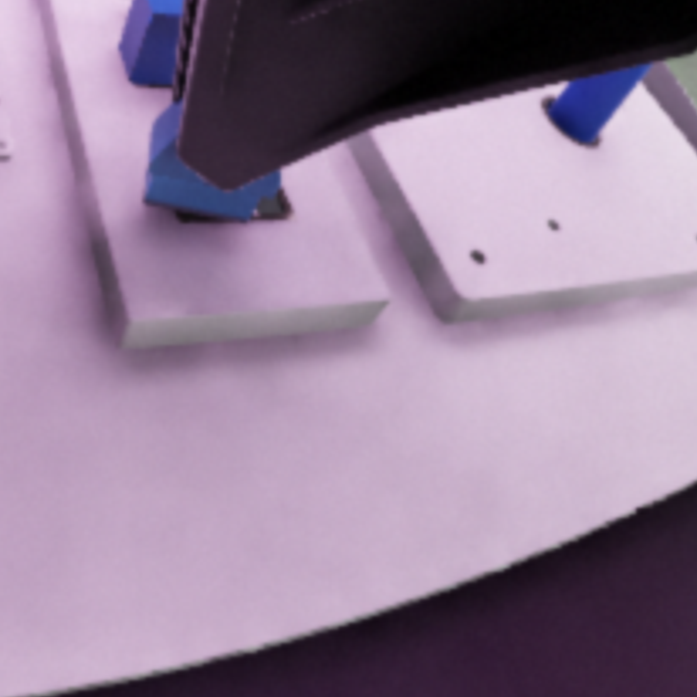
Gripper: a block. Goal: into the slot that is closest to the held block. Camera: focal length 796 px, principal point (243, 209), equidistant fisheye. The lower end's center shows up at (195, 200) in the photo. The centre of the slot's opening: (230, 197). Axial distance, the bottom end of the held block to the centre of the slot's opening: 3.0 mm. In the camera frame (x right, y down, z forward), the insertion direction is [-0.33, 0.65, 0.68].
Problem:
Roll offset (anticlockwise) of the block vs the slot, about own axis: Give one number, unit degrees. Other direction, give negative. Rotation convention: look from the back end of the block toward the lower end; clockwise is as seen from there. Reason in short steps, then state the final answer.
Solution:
Across its lower end, its midline runs from (143, 189) to (246, 210)
Matched to the slot, that would run from (144, 200) to (244, 199)
So it's rolled about 15° clockwise
Answer: -15

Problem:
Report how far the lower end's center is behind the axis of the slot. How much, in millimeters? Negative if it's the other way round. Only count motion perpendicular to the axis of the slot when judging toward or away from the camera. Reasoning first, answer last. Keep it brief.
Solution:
Lower end at (195, 200), slot at (230, 197)
Gap along the axis ≈ 3.0 mm
Pushed straight in, it lands at (190, 211)
Its miss has a component of 29.2 px toward the viewer
Scale that way ≈ 3.86 px/mm
Offset = 29.2 / 3.86 = 7.6 mm
Answer: -7.6
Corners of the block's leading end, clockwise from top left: (144, 176), (245, 196), (247, 224), (142, 204)
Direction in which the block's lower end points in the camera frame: [-0.33, 0.64, 0.69]
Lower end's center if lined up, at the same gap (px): (235, 186)
